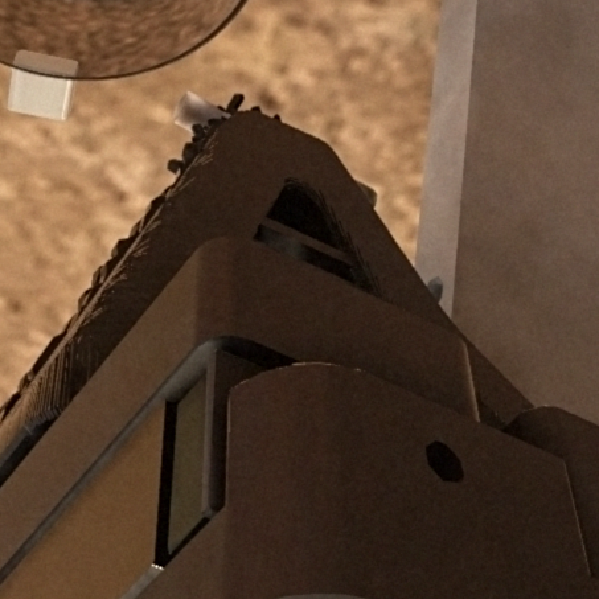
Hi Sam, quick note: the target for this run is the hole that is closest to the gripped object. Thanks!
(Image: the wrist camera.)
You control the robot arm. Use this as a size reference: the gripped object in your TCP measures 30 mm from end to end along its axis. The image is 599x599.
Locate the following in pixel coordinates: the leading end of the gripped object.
[369, 205]
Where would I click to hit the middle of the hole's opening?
[432, 295]
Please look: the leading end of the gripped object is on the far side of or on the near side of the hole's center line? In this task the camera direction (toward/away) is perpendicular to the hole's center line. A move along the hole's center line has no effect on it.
Near side
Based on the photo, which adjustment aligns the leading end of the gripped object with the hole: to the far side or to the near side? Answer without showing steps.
Far side
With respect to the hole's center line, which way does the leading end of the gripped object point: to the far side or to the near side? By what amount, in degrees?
1° to the near side
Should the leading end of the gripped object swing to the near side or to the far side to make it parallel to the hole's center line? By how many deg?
1° to the far side
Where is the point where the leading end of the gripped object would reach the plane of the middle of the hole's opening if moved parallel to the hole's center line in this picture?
[459, 242]
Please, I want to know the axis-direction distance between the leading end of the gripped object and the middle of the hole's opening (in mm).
15
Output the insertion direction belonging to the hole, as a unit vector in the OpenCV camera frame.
[0.88, 0.40, 0.26]
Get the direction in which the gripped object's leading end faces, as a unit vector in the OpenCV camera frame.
[0.85, 0.48, 0.23]
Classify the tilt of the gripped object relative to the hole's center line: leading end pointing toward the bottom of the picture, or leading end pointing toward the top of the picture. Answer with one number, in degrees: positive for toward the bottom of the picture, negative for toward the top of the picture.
5
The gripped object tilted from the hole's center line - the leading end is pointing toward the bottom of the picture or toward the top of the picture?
Down
